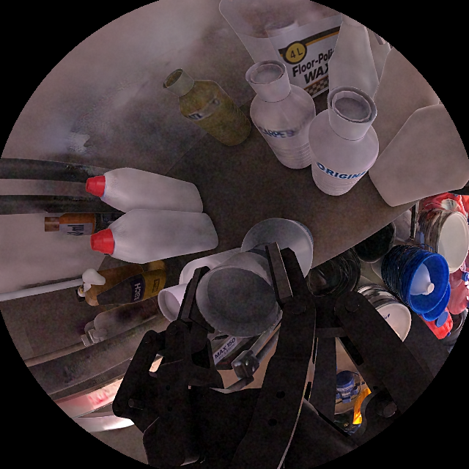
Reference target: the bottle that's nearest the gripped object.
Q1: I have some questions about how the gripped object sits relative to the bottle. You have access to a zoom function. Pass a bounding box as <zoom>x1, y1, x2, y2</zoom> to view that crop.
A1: <zoom>200, 220, 330, 350</zoom>
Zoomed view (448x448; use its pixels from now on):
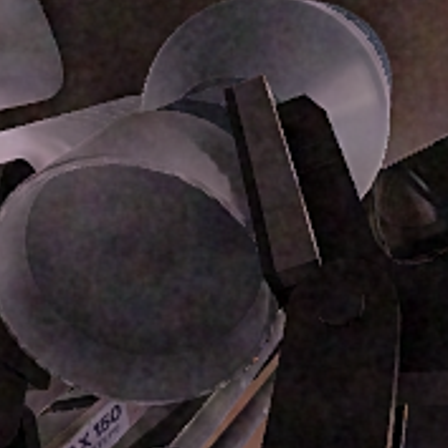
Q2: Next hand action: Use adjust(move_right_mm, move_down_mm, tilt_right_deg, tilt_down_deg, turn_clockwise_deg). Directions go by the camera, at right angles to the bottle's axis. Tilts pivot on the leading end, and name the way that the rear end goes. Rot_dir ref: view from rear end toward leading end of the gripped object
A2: adjust(-2.5, -0.3, -12, -5, 0)
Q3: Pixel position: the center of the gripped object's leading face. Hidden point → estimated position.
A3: [164, 205]
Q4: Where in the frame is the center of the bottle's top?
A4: [193, 172]
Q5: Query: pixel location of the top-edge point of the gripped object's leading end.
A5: [164, 108]
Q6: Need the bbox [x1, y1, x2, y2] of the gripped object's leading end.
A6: [69, 108, 266, 290]
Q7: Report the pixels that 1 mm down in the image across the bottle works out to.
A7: 4.2
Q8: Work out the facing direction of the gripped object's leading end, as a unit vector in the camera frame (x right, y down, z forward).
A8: [0.24, -0.15, 0.96]
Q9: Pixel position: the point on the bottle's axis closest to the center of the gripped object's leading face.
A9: [152, 201]
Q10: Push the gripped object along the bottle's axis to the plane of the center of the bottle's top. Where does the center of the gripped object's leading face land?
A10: [204, 174]
